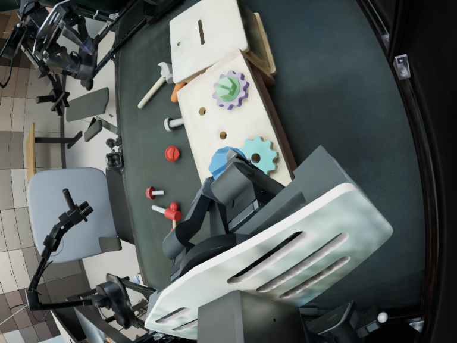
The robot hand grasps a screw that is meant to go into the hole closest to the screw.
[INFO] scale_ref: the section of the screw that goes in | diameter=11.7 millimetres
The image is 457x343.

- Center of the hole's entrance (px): (255, 158)
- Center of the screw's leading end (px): (246, 161)
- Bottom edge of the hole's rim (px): (255, 163)
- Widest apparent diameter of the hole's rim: 10 px
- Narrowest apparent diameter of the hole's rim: 9 px
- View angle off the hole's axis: 26 degrees
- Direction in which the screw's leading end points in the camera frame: [0.41, -0.14, 0.90]
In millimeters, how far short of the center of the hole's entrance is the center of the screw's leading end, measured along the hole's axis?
Can't tell exactly from this far: about 15 to 43 mm. A closer look would settle it.
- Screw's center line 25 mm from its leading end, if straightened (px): (234, 161)
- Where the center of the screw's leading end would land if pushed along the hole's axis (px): (259, 161)
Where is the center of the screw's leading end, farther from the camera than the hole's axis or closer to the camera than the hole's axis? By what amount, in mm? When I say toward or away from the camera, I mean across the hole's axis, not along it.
4.5 mm closer
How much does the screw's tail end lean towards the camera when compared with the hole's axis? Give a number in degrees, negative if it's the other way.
8
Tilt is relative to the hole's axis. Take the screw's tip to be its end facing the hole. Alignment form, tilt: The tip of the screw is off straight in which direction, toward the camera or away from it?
The tip is off straight by 8° away from the camera.
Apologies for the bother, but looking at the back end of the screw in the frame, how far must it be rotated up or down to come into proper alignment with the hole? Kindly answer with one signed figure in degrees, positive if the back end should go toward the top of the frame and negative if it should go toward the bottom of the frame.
+5°
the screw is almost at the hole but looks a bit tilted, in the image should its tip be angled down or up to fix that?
its tip should be angled down.
